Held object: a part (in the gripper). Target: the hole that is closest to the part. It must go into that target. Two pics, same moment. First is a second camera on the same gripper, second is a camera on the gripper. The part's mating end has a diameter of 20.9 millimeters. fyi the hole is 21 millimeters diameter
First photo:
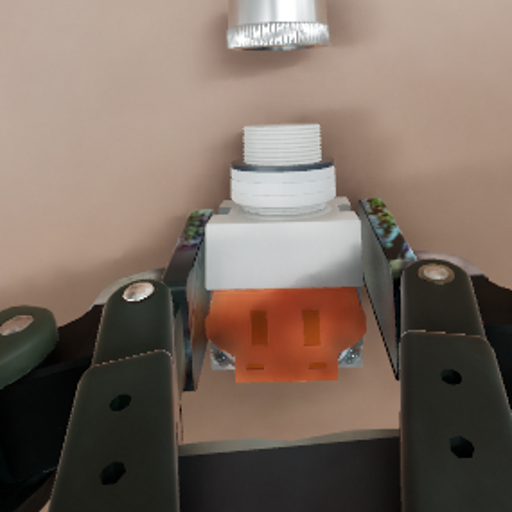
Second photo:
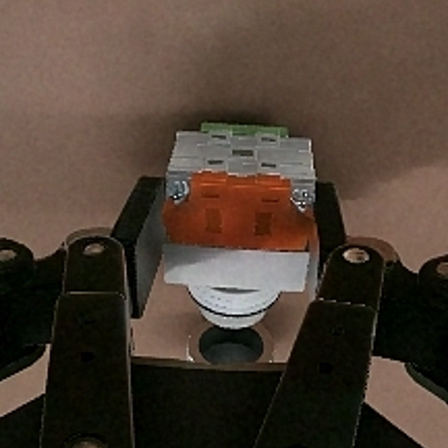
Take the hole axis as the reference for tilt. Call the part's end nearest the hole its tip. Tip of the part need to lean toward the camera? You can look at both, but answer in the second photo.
Yes

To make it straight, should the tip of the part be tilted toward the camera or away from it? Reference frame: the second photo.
The tip should be tilted 4° toward the camera.

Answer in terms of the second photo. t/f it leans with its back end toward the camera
true

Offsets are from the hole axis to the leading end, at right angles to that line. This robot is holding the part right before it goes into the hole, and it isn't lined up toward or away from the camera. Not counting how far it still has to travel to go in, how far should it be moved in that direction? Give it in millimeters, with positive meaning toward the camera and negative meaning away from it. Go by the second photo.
-1.8 mm
